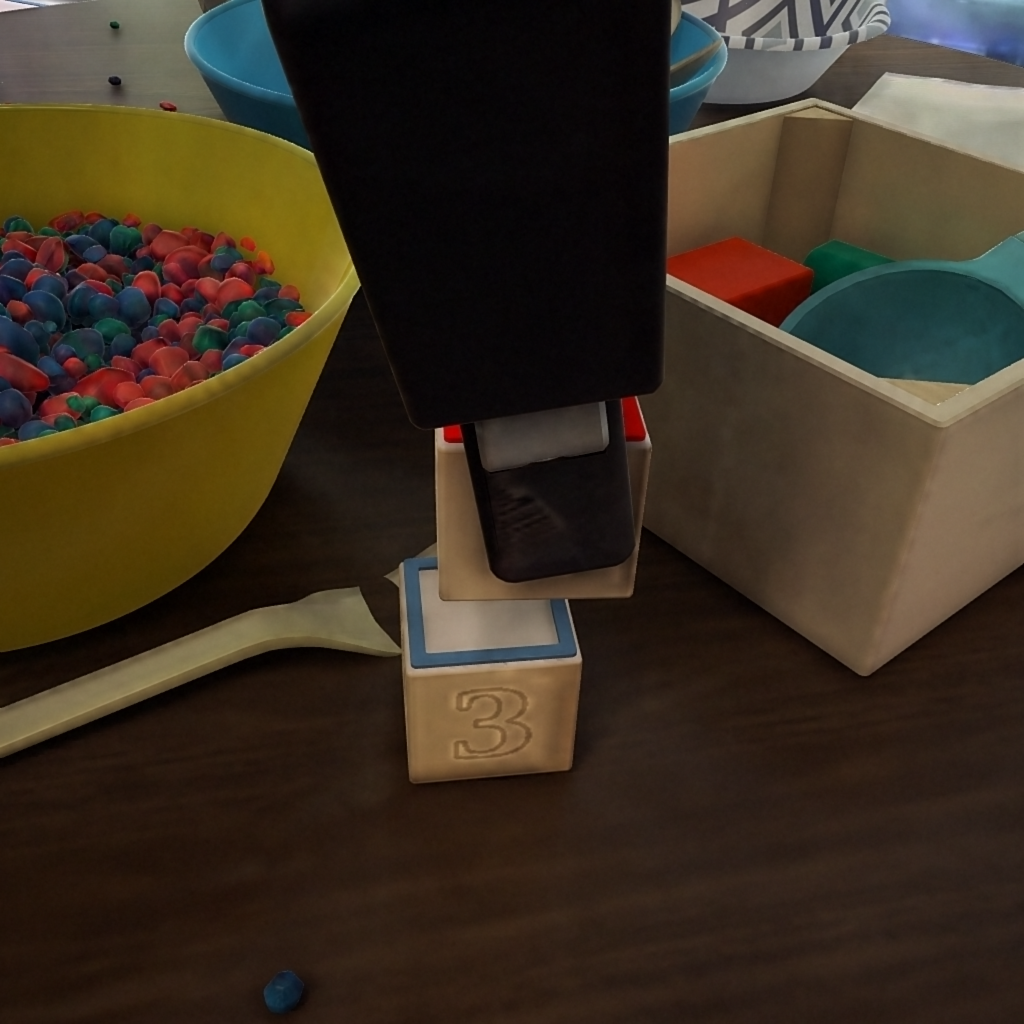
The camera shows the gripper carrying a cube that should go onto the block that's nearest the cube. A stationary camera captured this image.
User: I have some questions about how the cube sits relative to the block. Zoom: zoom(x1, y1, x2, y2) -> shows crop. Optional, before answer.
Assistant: zoom(270, 400, 790, 920)
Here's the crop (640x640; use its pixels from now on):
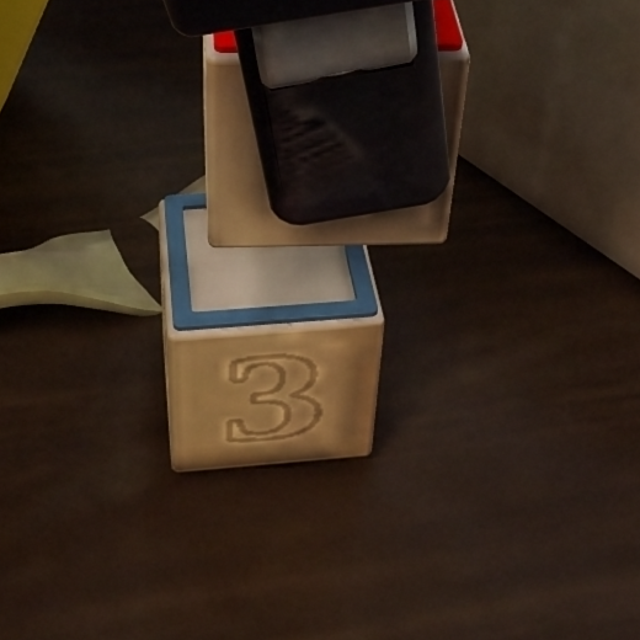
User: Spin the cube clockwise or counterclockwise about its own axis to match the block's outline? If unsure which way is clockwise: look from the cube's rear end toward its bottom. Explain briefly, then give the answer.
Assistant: Across its bottom, its midline runs from (205, 176) to (429, 171)
Matched to the block, that would run from (205, 180) to (428, 167)
So it's rolled about 3° clockwise
=> Counterclockwise
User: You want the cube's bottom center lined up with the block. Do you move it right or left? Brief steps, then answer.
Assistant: Bottom at (318, 174), block at (266, 250)
Gap along the axis ≈ 18.0 mm
Pushed straight on, it lands at (313, 273)
Its miss has a component of 47.8 px right
Scale that way ≈ 6.97 px/mm
Offset = 47.8 / 6.97 = 6.9 mm
=> Left
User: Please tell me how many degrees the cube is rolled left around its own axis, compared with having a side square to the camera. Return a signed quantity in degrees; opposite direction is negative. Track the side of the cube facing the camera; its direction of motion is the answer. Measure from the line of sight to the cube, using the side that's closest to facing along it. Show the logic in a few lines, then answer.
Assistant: Across its bottom, its midline runs from (205, 176) to (429, 171)
Square to the camera, that would run from (206, 168) to (430, 179)
So it's rolled about 7° right
=> -7
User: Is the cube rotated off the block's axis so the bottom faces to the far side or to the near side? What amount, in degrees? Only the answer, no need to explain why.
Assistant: 0 deg
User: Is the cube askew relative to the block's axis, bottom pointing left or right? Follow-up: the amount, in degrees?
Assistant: 0 deg
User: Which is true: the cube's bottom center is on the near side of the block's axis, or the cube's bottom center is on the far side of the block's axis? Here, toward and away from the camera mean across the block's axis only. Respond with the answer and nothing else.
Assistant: Near side
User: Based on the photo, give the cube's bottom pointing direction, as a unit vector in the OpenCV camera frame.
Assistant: [-0.03, 0.80, 0.60]
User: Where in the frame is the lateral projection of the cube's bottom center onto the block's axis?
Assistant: (268, 152)
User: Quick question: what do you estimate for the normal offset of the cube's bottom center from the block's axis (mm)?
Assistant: 8.2 mm
